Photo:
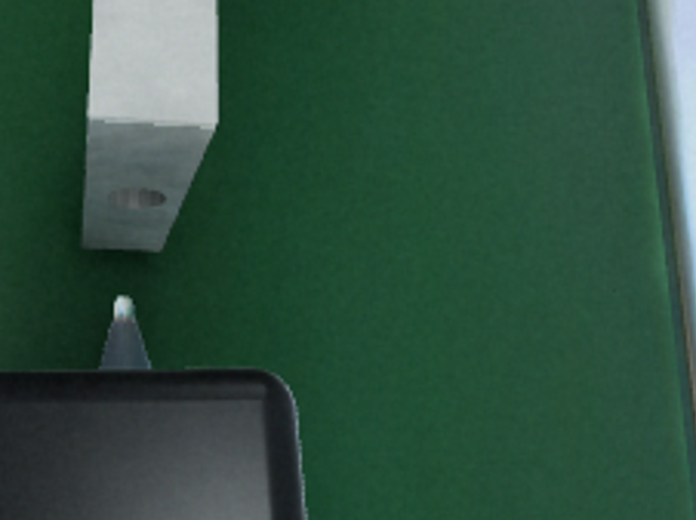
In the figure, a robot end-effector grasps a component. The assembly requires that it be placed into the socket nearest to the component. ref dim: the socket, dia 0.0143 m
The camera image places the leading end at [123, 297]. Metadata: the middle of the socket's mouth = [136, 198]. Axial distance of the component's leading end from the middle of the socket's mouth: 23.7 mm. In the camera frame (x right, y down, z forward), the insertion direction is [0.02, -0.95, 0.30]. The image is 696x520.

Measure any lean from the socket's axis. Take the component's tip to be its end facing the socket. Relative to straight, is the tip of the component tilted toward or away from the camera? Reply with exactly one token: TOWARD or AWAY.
TOWARD

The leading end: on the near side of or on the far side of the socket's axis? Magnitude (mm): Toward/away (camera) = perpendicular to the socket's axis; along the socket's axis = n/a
Unclear from this view: probably between 1 mm to the near side and 9 mm to the far side. I'd look again from closer, or from another side.
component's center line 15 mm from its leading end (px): [124, 364]
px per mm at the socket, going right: 4.2
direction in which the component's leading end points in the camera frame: [-0.02, -0.99, 0.15]
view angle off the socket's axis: 71.0°
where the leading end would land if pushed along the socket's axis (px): [126, 198]
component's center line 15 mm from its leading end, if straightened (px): [121, 363]
